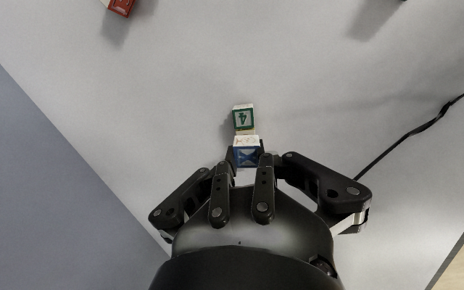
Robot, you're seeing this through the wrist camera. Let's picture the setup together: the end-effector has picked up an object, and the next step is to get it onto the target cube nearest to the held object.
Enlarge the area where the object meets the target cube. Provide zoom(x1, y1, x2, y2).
zoom(190, 80, 290, 180)
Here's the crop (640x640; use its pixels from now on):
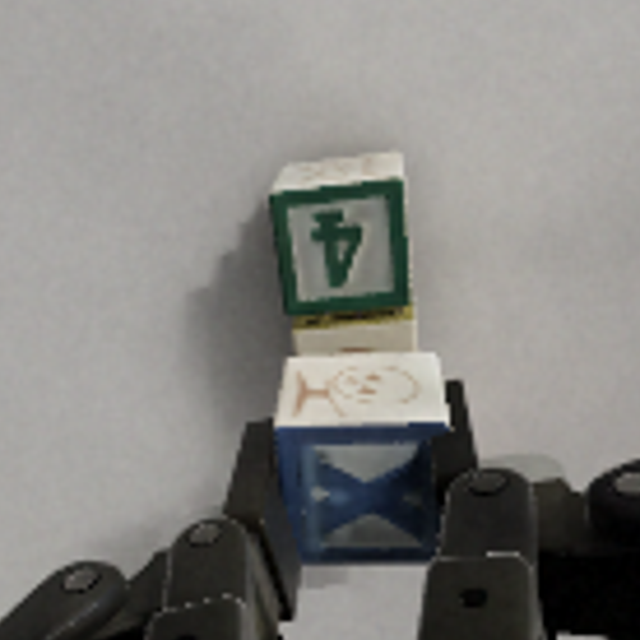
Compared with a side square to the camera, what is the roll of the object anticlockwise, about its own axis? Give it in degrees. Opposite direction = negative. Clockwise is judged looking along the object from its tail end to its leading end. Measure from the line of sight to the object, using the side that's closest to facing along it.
2.4
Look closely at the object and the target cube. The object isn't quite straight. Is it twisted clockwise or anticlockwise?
clockwise
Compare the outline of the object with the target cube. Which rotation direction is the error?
Clockwise
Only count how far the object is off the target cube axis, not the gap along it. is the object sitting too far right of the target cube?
yes
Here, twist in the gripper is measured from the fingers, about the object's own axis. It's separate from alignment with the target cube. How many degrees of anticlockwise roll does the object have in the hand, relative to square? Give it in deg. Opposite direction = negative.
-11.3
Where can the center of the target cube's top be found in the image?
[355, 354]
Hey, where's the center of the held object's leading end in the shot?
[363, 418]
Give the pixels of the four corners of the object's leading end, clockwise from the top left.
[285, 354], [437, 349], [436, 478], [295, 480]
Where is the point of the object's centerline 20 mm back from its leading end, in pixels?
[362, 468]
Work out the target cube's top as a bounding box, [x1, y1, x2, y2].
[289, 317, 421, 390]
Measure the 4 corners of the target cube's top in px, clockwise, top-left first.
[289, 330], [415, 317], [421, 379], [298, 390]
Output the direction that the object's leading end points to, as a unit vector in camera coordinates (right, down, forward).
[0.10, -0.46, 0.88]
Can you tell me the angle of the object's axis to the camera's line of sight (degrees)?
27.4
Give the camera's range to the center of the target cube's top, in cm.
20.9 cm
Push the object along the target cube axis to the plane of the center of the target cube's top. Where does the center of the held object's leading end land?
[365, 355]
